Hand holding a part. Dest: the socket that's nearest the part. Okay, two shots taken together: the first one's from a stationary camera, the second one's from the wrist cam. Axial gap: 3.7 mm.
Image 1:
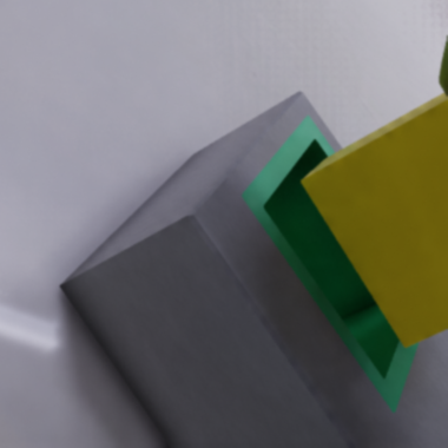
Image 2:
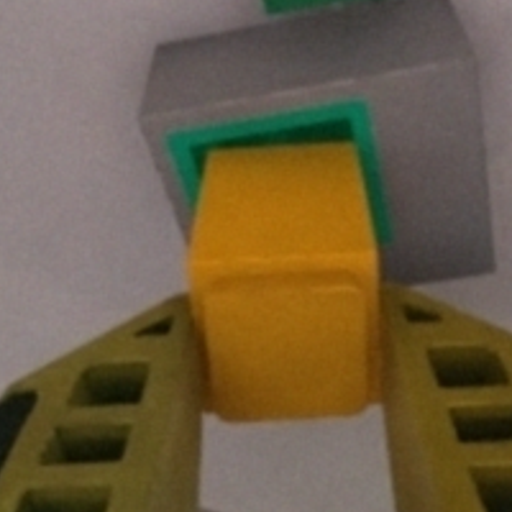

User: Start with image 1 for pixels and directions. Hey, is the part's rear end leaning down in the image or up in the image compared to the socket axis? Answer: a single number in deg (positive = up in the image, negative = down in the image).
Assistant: +2

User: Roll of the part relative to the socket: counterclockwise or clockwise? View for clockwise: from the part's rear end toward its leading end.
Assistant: clockwise

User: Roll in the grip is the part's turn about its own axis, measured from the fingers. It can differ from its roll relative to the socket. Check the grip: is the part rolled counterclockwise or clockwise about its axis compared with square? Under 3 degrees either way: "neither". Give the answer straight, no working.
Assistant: neither

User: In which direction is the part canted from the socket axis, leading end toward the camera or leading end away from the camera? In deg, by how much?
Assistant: toward, 12 degrees

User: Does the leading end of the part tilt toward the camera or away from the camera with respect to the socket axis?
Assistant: toward

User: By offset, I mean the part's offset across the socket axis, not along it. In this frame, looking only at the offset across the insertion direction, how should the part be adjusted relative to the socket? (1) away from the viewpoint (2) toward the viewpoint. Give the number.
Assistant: 1
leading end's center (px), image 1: (361,244)
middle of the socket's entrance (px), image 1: (346,249)
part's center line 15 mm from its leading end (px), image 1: (438,205)
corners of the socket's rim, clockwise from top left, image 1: (315,138), (419,286), (384,380), (262,206)
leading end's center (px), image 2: (285,209)
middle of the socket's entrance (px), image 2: (284,191)
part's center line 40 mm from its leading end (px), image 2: (287,343)
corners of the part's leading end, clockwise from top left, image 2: (208,150), (354,141), (359,266), (221,274)
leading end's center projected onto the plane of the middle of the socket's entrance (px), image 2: (285,197)
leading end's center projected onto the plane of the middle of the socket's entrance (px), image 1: (344,252)
